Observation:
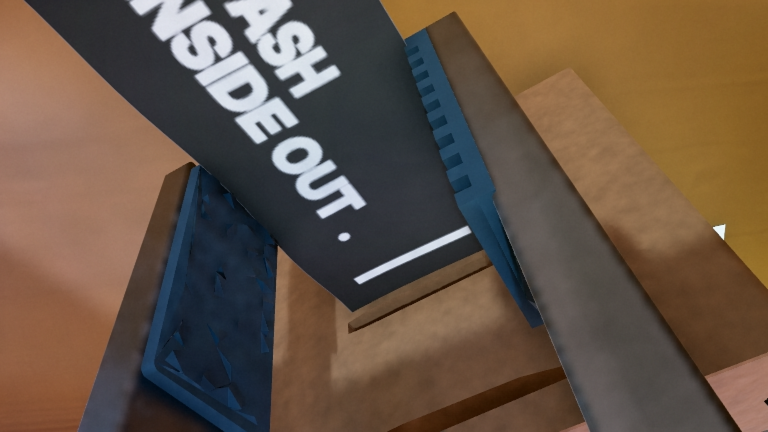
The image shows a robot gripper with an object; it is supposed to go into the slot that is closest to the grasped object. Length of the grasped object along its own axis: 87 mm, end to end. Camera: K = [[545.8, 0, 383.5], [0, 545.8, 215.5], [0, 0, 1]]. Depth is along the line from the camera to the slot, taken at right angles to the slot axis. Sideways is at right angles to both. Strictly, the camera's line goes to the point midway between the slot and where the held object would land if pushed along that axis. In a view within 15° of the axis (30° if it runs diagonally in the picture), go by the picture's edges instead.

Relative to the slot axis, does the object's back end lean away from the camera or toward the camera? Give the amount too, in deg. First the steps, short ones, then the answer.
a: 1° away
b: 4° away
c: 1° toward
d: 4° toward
If it were straight, the object would be seen about 44° from end-on
It's seen about 40° from end-on
Its back end leans 44 - 40 = 4° toward the camera, so its leading end points away from the camera
Final answer: d
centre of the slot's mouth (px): (429, 287)
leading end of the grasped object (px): (429, 275)
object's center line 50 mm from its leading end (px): (302, 115)
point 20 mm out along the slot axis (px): (387, 234)
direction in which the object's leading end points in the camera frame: [0.46, 0.58, 0.67]
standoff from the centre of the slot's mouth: 3.8 mm
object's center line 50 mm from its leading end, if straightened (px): (297, 106)
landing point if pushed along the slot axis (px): (436, 284)
